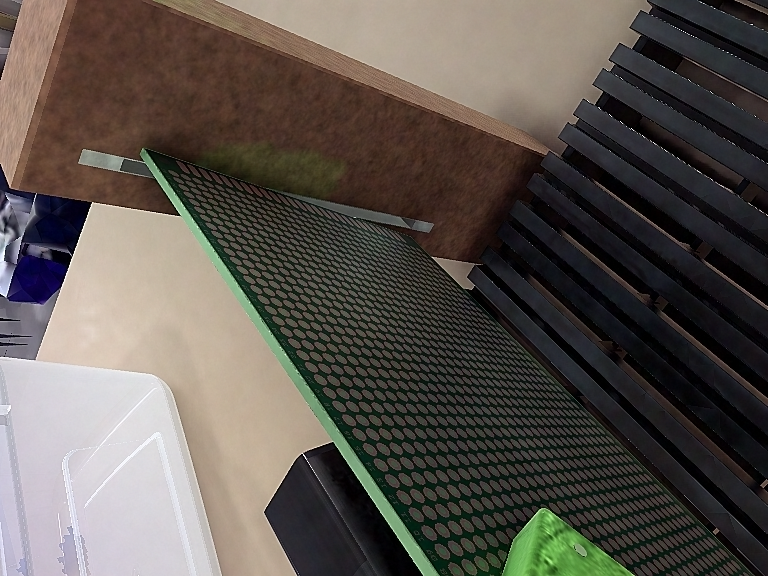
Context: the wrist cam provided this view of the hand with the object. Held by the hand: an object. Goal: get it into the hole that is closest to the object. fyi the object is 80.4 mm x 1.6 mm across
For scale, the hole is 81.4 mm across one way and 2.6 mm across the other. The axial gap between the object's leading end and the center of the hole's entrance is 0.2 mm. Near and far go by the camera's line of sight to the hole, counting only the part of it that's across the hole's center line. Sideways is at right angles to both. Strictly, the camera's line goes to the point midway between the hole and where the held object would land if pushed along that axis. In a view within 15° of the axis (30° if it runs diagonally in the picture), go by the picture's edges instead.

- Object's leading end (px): [300, 202]
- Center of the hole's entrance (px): [294, 200]
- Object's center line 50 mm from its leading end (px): [423, 342]
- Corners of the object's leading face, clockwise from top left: [142, 146], [410, 235], [406, 240], [138, 154]
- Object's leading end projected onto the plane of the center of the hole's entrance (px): [299, 202]
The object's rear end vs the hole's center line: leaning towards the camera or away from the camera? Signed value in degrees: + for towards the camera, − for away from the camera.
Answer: 0
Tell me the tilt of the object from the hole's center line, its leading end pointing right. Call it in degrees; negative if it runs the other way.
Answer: -1
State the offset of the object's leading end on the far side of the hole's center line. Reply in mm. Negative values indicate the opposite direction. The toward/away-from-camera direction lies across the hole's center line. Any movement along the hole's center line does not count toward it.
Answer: 1.6
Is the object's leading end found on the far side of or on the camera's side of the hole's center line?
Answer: Far side
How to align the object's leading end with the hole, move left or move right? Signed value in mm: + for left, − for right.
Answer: 0.6
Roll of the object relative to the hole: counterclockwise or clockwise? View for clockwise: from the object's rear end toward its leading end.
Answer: Clockwise
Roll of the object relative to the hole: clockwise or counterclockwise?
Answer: Clockwise
